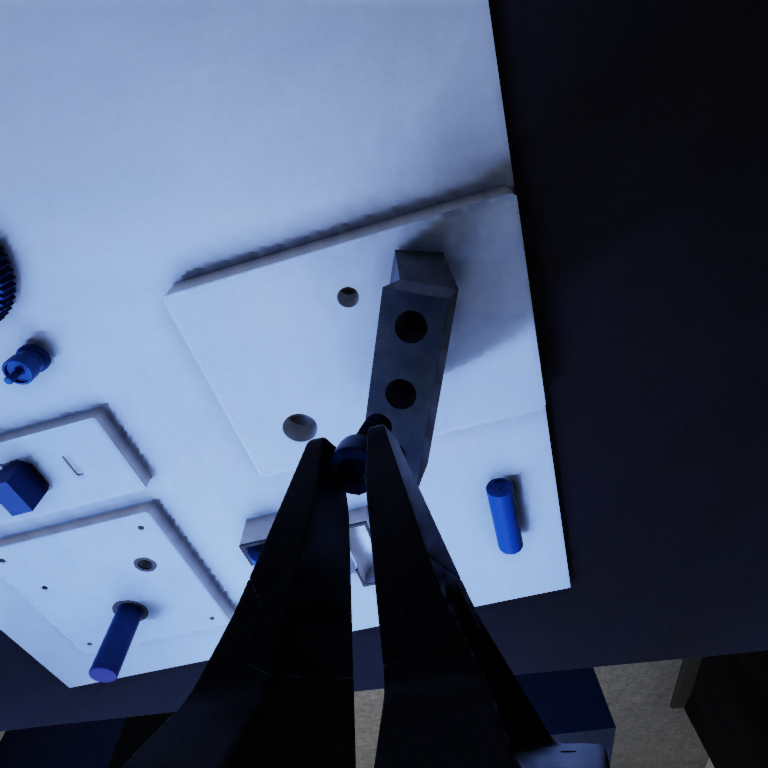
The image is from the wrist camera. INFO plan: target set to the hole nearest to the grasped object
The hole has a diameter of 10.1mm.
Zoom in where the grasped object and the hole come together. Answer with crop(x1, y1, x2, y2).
crop(320, 350, 480, 510)
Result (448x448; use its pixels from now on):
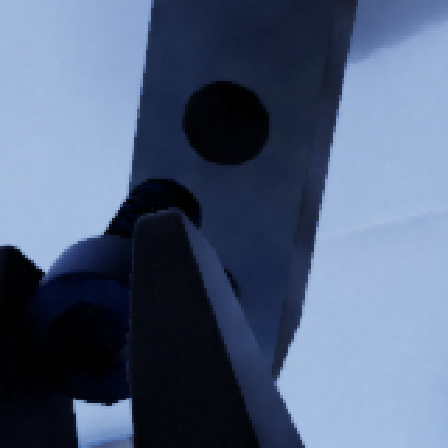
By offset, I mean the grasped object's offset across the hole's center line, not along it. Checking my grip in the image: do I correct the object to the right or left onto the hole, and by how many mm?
Right, 2 mm
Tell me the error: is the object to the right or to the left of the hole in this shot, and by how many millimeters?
To the left, 2 millimeters
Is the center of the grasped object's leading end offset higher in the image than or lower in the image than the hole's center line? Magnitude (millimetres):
lower, 4 mm
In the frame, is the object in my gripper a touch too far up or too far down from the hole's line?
down
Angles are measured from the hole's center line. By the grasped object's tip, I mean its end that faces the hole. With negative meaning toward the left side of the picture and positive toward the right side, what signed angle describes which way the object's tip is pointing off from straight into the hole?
-3°
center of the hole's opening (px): (225, 124)
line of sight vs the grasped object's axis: 26°
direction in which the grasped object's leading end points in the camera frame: [0.20, -0.30, 0.93]
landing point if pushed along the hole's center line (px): (206, 152)
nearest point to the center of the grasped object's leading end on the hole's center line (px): (184, 182)
